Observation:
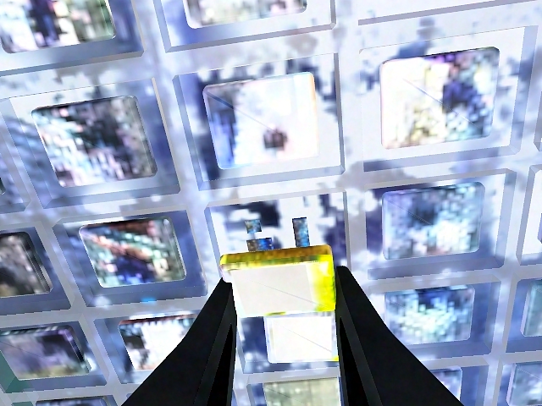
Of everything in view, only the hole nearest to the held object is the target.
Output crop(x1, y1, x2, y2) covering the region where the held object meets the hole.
crop(150, 110, 420, 380)
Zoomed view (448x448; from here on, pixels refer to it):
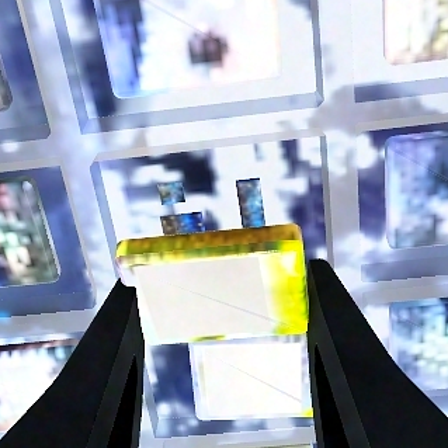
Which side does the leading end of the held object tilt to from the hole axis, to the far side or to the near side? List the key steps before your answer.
Leading end at (217, 276)
10 mm back along its center line: (217, 321)
If it were straight, that would be at (217, 312)
The difference has a component of 9.8 px to the far side
At about 4.44 px/mm, that's 9.8 / 4.44 = 2.2 mm
Its rear end leans asin(2.2 / 10) = 13° that way, so its leading end points to the near side
Answer: Near side
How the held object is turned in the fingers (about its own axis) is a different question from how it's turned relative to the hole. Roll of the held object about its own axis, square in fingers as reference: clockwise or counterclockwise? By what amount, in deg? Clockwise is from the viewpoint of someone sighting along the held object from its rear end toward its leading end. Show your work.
Across its leading end, its midline runs from (131, 284) to (305, 268)
Square in the fingers, that would run from (130, 277) to (305, 275)
So it's rolled about 7° counterclockwise
Answer: 7° counterclockwise
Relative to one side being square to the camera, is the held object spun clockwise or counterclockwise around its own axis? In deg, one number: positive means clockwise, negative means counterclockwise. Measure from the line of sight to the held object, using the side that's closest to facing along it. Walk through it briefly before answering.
Across its leading end, its midline runs from (131, 284) to (305, 268)
Square to the camera, that would run from (129, 276) to (305, 276)
So it's rolled about 8° counterclockwise
Answer: -8
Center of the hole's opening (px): (217, 226)
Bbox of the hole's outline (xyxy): [87, 135, 335, 306]
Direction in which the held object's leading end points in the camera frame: [0.02, -0.66, 0.75]
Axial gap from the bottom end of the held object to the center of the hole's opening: 16.5 mm
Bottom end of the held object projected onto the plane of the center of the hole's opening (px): (216, 225)
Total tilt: 13°
